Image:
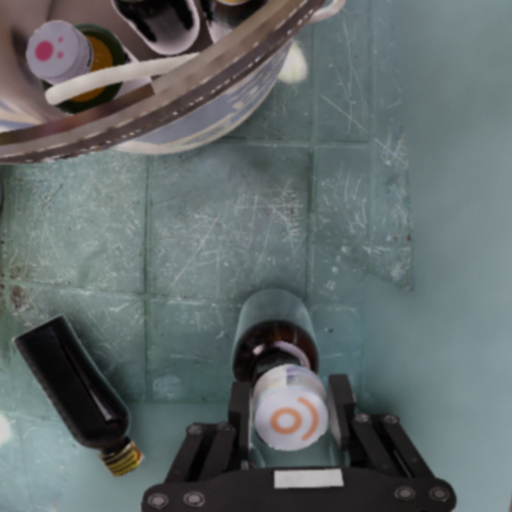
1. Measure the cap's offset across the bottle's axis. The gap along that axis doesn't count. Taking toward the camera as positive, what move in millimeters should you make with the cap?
-1.9 mm
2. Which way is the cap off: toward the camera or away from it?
Toward the camera, 1.9 mm.
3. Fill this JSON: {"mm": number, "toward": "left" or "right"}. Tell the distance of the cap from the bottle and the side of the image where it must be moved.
{"mm": 2.7, "toward": "left"}
